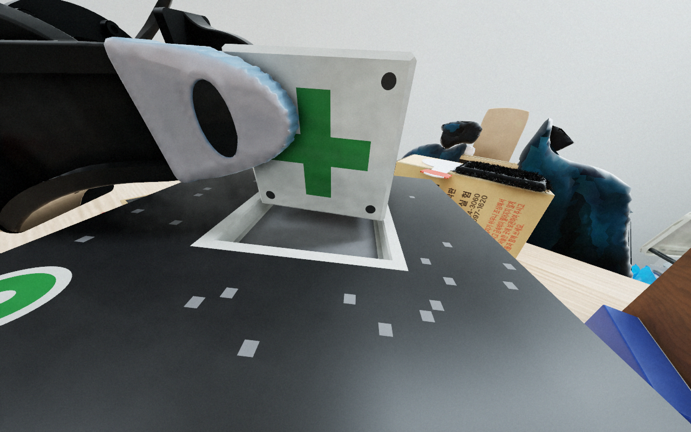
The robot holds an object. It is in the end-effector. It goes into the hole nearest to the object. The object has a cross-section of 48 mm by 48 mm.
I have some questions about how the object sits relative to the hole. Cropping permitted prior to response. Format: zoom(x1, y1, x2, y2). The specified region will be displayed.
zoom(120, 30, 460, 370)
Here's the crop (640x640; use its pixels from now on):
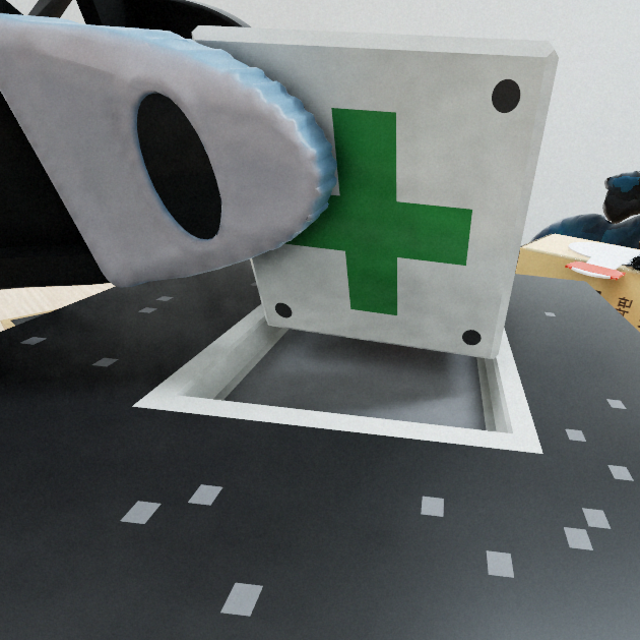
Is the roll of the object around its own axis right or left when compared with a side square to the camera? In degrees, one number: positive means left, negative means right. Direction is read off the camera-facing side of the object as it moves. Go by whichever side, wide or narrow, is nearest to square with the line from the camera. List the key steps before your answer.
Across its leading end, its midline runs from x=312, y=276 to x=501, y=301
Square to the camera, that would run from x=305, y=287 to x=499, y=290
So it's rolled about 13° left
Answer: 13
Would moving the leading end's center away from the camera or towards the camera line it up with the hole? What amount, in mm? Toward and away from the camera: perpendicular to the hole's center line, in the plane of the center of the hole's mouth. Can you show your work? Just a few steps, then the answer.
Leading end at x=403, y=288, hole at x=373, y=339
Gap along the axis ≈ 5.0 mm
Pushed straight in, it lands at x=402, y=307
Its miss has a component of 33.7 px away from the camera
Scale that way ≈ 1.75 px/mm
Offset = 33.7 / 1.75 = 19.3 mm
Answer: towards, 19.3 mm
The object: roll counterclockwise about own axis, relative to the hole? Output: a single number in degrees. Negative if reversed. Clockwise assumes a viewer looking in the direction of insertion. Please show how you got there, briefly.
Across its leading end, its midline runs from x=312, y=276 to x=501, y=301
Matched to the hole, that would run from x=308, y=282 to x=501, y=295
So it's rolled about 7° clockwise
Answer: -7
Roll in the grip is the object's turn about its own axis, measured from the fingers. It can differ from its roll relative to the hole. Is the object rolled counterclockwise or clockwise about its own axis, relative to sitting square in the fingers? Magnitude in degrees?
counterclockwise, 1°
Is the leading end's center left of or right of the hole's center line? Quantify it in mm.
right, 6.1 mm
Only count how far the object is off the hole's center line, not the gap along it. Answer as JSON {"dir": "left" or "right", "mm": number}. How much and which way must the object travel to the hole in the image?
{"dir": "left", "mm": 6.1}
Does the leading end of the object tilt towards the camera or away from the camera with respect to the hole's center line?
away
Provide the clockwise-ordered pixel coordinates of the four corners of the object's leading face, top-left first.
x=345, y=240, x=504, y=259, x=496, y=365, x=263, y=329
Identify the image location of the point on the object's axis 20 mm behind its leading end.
x=404, y=206
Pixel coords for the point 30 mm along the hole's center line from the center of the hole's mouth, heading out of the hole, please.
x=379, y=183
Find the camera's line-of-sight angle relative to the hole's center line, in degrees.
64°
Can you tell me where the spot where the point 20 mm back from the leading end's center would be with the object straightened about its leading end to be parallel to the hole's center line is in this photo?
x=410, y=203
